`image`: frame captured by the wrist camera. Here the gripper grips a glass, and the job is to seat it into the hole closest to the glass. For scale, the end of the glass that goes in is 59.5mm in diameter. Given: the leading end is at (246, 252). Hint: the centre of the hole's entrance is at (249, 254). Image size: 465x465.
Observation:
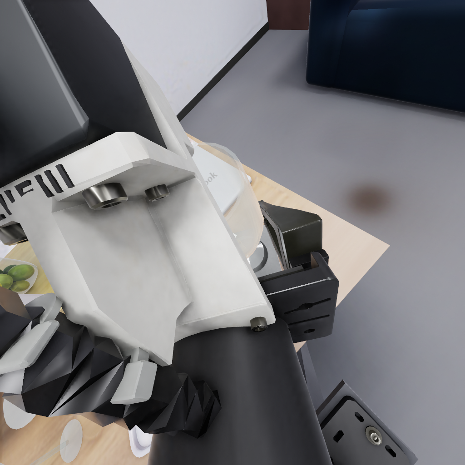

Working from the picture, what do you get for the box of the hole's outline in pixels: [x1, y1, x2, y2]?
[232, 237, 267, 273]
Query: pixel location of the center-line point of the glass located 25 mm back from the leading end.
(243, 249)
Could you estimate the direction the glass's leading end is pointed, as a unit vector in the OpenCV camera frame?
[0.24, 0.30, 0.92]
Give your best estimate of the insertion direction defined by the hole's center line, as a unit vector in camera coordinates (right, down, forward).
[0.32, 0.34, 0.89]
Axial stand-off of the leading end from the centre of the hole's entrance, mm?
Hard to tell from this far: about 0 to 24 mm. A closer look would help.
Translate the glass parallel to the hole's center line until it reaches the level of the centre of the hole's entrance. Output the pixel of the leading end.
(247, 253)
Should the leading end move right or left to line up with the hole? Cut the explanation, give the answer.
Right
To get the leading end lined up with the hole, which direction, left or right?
Right
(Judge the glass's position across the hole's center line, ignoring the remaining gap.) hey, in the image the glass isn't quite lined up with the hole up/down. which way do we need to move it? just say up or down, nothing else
down
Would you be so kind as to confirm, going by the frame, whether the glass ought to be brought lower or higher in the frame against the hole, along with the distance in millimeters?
Lower, 3.6 mm
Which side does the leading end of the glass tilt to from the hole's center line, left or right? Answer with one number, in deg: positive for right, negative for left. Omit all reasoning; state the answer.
-5
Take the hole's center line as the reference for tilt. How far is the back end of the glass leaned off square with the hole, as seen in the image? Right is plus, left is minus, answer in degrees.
5°
